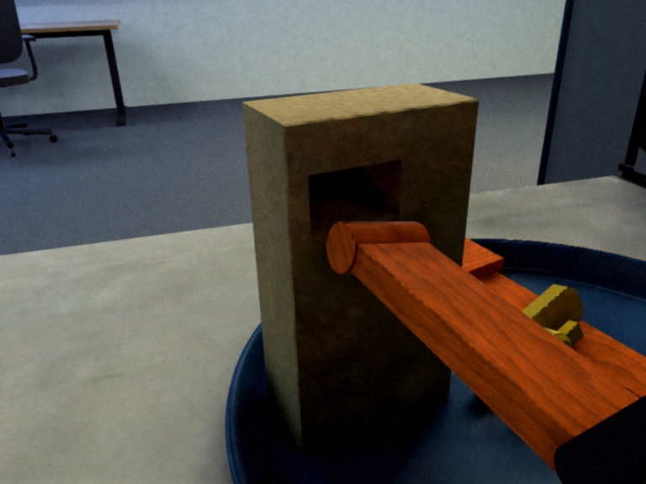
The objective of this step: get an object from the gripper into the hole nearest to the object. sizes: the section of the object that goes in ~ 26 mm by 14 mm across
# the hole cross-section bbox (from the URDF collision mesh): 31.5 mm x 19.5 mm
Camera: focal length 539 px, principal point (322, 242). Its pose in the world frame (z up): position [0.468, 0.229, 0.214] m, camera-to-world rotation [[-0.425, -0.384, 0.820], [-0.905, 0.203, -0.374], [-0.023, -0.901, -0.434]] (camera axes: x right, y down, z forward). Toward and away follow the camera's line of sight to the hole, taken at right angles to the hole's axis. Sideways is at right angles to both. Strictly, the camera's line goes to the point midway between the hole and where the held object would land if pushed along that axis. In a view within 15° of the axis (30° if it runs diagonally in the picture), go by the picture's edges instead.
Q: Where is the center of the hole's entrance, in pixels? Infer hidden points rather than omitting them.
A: (356, 197)
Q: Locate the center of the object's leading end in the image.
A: (366, 235)
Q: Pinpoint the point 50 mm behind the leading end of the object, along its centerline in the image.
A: (486, 337)
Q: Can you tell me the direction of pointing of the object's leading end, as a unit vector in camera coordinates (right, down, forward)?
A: [-0.46, -0.45, 0.76]
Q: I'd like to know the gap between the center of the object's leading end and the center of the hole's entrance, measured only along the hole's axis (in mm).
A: 13.5 mm
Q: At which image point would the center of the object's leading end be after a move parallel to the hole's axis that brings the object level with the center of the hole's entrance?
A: (344, 219)
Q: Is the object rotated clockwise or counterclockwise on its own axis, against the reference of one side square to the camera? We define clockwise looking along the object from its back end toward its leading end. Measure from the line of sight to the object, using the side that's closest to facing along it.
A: counterclockwise
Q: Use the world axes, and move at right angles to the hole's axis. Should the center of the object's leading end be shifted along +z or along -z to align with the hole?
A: +z
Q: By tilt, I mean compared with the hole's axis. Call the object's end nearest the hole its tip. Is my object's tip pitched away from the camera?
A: No.
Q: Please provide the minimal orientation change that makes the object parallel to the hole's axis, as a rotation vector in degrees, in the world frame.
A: [0, 5, -2]
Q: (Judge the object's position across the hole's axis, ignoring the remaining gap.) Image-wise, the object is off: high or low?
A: Low
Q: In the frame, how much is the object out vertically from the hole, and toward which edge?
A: 7.5 mm, toward the bottom edge
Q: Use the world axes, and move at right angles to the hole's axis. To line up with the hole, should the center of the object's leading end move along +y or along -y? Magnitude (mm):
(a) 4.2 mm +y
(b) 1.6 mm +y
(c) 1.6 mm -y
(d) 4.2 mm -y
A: d
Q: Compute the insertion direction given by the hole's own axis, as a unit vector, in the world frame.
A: [1.00, 0.00, 0.00]
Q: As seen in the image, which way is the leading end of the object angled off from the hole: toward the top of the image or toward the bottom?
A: top
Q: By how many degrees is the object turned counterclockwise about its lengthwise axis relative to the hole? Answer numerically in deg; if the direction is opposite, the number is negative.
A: -13.1
